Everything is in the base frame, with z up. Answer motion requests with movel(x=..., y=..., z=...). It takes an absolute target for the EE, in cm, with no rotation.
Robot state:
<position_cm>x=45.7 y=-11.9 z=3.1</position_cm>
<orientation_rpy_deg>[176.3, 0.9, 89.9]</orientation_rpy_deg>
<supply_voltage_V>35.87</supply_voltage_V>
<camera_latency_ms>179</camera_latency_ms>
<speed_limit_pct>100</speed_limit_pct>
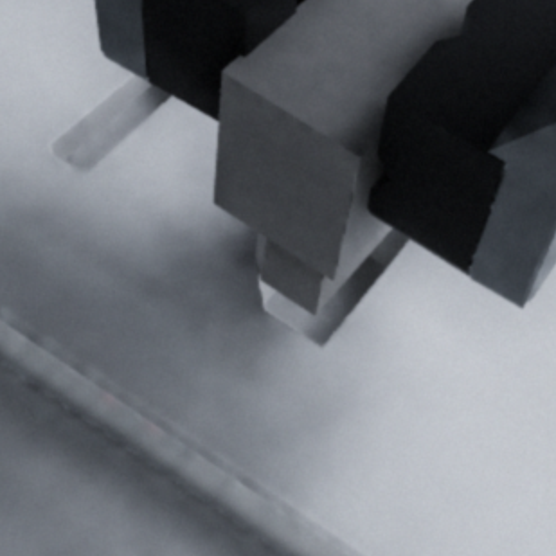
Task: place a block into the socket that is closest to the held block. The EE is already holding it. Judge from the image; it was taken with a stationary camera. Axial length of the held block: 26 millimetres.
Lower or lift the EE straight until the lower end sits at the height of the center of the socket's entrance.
movel(x=45.7, y=-11.9, z=2.6)

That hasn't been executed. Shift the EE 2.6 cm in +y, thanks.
movel(x=45.7, y=-9.3, z=3.1)
